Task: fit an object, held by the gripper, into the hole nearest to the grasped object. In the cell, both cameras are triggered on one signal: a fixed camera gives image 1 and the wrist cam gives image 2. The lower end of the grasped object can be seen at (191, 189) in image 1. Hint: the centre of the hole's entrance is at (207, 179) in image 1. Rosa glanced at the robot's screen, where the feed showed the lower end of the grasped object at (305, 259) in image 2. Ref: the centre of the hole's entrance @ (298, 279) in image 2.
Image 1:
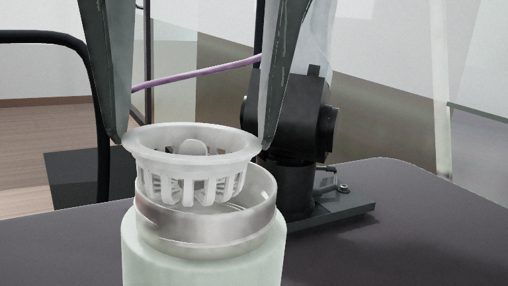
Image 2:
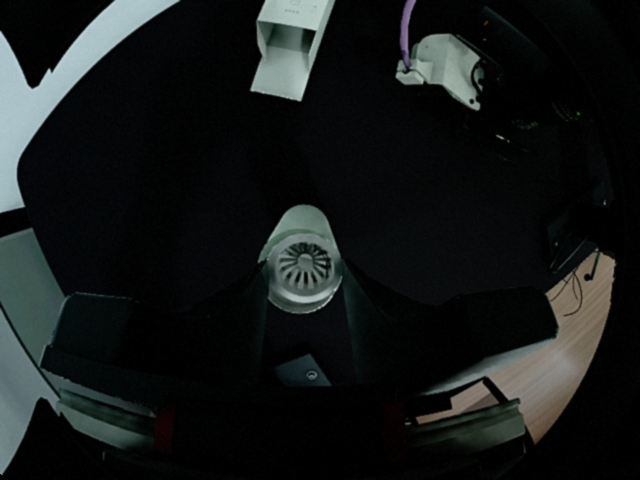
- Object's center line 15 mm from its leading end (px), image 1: (193, 144)
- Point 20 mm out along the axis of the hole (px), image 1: (209, 126)
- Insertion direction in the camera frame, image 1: [-0.08, 0.94, 0.34]
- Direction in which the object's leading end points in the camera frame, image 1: [-0.08, 0.96, 0.27]
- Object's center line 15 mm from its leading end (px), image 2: (304, 268)
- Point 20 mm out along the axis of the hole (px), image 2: (297, 293)
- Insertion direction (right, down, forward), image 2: [-0.03, -0.24, 0.97]
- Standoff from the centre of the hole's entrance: 0.35 cm
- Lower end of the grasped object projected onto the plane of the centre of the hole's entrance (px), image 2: (305, 257)
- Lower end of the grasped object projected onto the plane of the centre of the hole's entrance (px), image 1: (191, 199)

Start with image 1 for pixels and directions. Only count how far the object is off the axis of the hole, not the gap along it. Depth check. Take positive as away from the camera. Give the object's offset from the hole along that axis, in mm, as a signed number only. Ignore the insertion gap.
-15.1

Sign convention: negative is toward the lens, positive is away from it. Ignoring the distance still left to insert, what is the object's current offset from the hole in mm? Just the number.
-15.1

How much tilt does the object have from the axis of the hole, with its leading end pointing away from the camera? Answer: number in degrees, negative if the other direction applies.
-4

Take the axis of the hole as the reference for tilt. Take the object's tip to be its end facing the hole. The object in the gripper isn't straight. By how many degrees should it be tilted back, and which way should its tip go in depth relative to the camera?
4°, tip away from the camera

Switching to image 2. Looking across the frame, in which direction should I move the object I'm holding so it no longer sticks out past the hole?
To the left.
